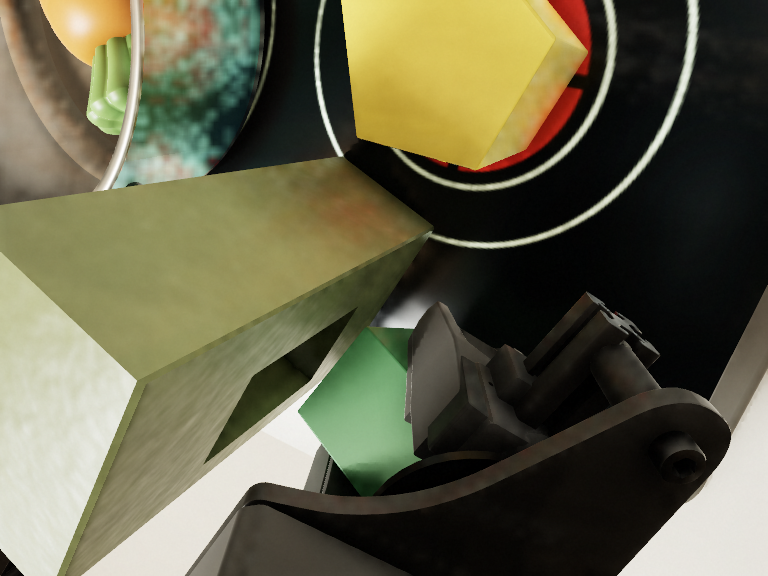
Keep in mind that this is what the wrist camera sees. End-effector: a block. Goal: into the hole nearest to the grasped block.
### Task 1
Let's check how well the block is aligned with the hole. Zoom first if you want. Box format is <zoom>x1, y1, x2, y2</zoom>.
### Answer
<zoom>140, 90, 580, 530</zoom>
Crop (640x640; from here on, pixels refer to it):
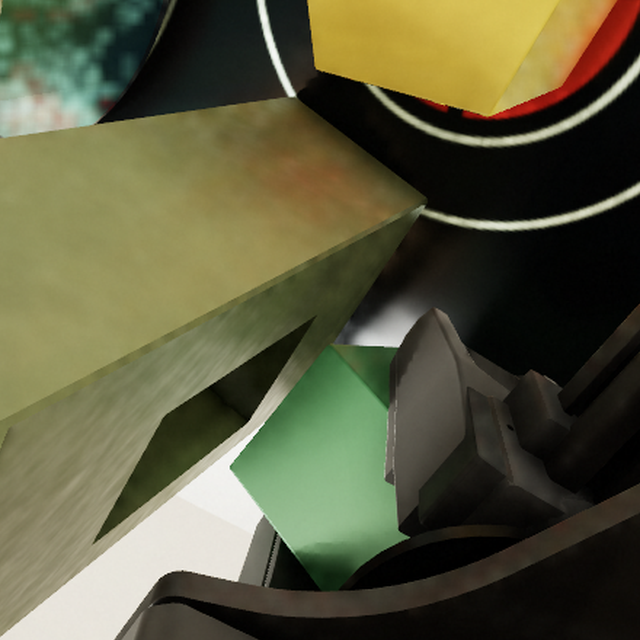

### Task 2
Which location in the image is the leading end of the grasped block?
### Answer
[342, 401]

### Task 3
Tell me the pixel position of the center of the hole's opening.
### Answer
[214, 419]

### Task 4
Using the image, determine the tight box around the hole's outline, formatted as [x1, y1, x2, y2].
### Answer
[90, 314, 317, 546]

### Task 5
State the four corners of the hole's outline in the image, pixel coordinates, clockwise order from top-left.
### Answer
[164, 415], [317, 314], [248, 422], [90, 546]

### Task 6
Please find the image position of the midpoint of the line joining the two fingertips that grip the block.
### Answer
[402, 439]

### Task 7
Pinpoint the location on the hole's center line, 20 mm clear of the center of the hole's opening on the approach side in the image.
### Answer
[312, 506]

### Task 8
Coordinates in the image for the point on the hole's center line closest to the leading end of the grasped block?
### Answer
[273, 471]

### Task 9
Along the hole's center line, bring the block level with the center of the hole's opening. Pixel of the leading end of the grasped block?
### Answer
[288, 355]

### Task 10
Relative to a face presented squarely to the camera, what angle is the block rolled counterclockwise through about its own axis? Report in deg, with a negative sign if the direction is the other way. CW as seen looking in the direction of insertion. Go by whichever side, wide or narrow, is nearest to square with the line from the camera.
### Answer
24

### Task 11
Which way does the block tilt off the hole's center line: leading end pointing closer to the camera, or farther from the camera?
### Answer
Farther

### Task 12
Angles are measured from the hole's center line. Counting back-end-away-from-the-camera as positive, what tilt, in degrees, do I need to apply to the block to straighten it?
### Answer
13 degrees

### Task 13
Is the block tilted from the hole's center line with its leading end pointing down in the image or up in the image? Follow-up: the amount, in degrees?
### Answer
Up, 9°

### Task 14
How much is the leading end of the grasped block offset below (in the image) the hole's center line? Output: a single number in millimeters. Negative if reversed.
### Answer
-15.4

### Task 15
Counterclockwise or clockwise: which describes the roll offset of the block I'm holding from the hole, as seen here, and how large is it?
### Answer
Clockwise, 14°.

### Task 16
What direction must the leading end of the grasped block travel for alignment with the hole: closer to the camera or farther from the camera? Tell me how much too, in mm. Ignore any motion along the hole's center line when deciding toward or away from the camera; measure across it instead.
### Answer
Closer, 11.1 mm

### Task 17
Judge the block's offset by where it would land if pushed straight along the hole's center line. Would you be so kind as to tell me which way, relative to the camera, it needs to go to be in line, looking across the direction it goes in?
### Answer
Toward the camera

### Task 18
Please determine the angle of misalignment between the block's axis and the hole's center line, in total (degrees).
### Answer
16°
